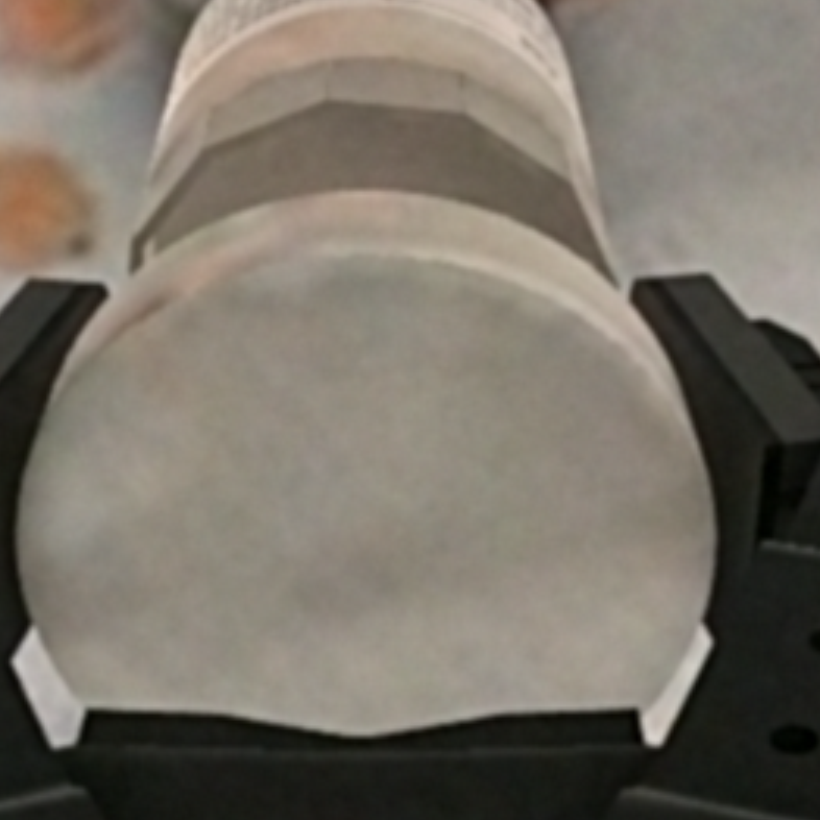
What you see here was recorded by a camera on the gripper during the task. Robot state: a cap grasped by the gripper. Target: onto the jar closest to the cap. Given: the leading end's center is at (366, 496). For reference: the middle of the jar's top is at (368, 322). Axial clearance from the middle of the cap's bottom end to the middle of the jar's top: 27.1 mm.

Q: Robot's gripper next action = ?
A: Tilt the cap's back end 9 degrees further from the camera, pivoting on its leading end. Then guide it straight on.

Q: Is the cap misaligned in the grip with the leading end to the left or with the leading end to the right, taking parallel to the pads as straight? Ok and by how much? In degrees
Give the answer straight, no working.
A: 0 degrees

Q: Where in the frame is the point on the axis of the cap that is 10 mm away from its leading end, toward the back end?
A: (365, 559)

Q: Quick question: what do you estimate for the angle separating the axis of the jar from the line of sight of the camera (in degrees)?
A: 33 degrees

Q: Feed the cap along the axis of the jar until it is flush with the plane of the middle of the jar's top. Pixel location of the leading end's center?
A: (370, 321)

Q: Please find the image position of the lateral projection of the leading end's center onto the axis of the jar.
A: (365, 498)

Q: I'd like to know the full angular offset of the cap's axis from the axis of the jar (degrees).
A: 9 degrees
